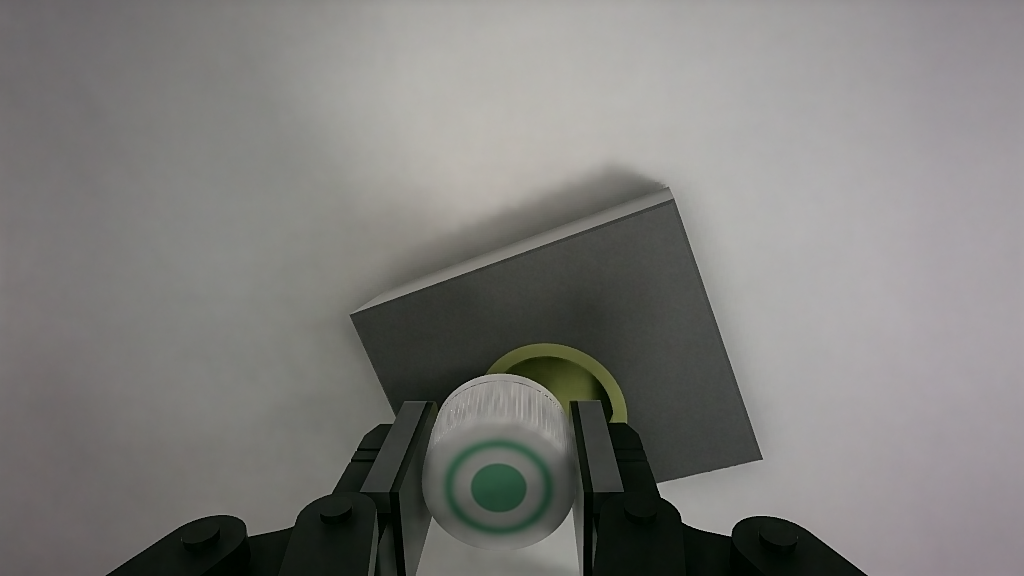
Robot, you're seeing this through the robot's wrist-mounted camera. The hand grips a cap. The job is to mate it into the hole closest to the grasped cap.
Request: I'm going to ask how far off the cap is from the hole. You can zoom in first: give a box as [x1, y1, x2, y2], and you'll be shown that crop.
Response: [350, 236, 690, 576]
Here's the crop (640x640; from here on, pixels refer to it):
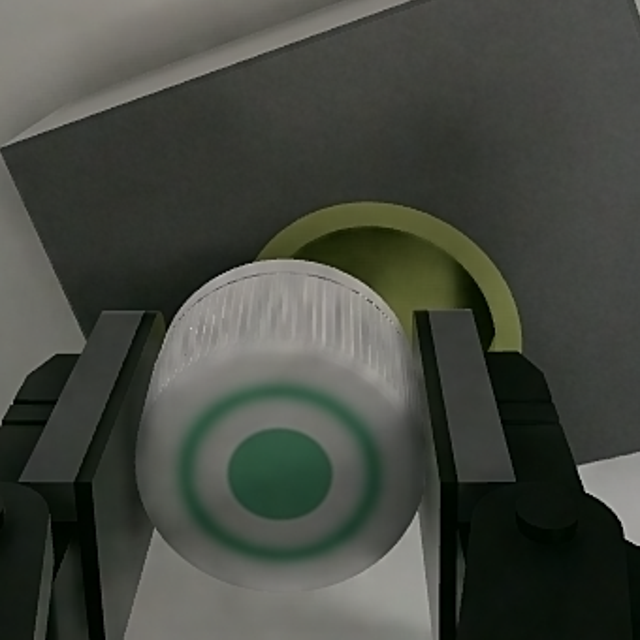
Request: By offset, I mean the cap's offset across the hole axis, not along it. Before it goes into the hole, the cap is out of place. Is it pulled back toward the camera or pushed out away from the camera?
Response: Pulled back
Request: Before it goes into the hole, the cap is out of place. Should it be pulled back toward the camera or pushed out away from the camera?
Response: Pushed out
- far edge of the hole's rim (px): (338,434)
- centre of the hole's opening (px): (375,337)
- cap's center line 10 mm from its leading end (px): (283,422)
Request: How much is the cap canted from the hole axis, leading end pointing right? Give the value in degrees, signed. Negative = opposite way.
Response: -10.3
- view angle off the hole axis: 28.0°
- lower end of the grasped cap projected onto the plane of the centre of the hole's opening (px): (320,297)
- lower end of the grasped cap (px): (286,374)
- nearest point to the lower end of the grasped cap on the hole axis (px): (349,422)
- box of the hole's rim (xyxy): [261, 226, 495, 444]
